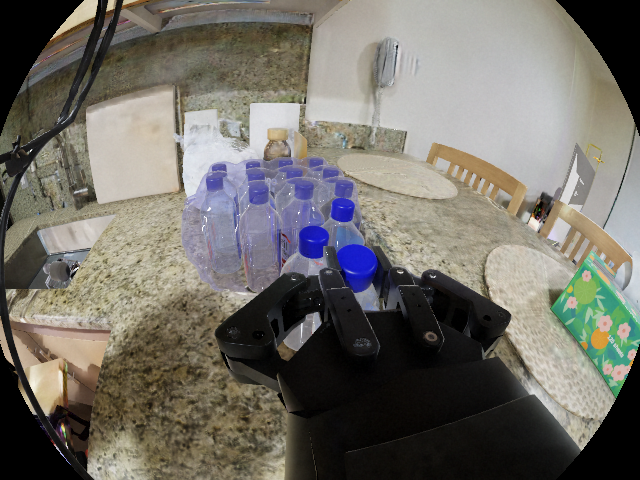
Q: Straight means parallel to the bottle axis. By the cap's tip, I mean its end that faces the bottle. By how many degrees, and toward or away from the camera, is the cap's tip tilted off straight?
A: 11.2 degrees, away from the camera.

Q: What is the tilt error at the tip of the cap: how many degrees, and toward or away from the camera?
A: 11.2° away from the camera

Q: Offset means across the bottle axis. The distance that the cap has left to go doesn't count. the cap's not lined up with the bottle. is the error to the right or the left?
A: to the left

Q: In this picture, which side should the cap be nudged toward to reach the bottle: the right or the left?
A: It should be nudged toward the right.
